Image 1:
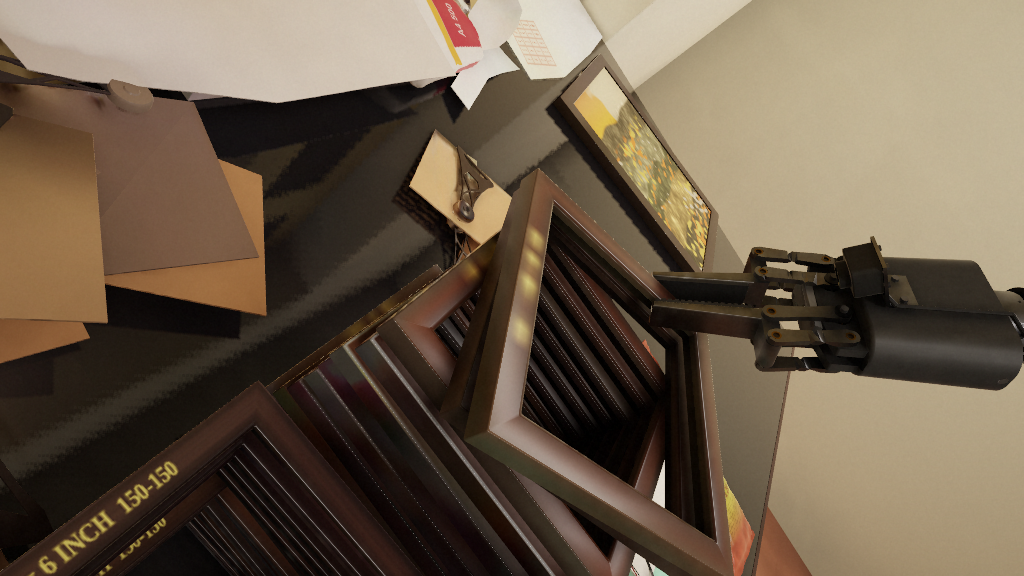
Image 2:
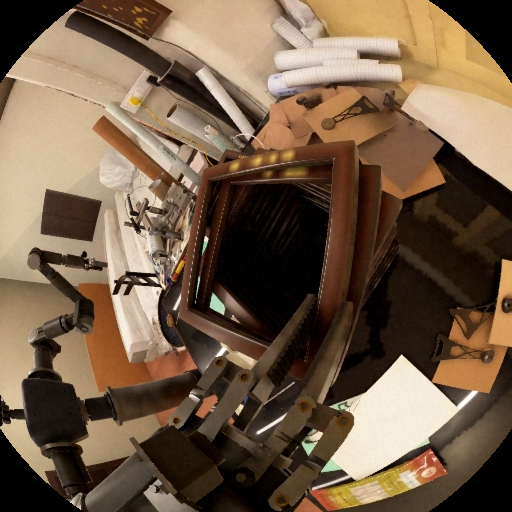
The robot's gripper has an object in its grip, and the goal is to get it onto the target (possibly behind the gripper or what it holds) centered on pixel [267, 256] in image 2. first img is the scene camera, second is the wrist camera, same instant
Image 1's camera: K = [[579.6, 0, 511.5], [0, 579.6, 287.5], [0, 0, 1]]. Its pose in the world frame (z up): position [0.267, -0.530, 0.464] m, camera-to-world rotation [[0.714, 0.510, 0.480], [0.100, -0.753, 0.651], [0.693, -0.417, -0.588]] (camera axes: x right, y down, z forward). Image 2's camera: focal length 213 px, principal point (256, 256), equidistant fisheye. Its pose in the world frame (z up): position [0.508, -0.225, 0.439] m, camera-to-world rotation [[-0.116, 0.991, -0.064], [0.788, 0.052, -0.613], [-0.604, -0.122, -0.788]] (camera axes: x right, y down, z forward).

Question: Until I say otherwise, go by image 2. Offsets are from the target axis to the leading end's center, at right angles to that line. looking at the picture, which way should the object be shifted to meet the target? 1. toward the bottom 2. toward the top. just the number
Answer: 1
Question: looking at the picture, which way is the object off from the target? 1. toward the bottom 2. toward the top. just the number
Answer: 2
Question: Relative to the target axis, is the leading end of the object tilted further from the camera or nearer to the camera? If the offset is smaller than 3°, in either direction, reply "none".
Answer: none
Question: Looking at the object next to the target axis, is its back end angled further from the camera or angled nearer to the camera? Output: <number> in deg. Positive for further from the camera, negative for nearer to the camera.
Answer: 0
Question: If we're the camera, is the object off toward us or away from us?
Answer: away from us
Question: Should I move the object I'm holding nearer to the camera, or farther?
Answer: I should move it nearer.
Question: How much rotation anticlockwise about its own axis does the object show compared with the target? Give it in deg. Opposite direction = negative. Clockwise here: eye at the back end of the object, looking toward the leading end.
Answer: +4
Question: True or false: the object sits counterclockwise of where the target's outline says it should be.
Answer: True.
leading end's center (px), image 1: (610, 371)
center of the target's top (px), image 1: (607, 363)
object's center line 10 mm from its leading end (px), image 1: (624, 365)
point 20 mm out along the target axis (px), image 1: (635, 351)
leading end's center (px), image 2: (255, 250)
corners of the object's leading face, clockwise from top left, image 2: (212, 173), (358, 149), (326, 379), (188, 317)
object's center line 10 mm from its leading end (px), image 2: (248, 248)
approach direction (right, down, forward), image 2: [0.60, 0.12, 0.79]
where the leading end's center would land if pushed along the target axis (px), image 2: (258, 251)
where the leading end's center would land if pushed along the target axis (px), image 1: (603, 374)
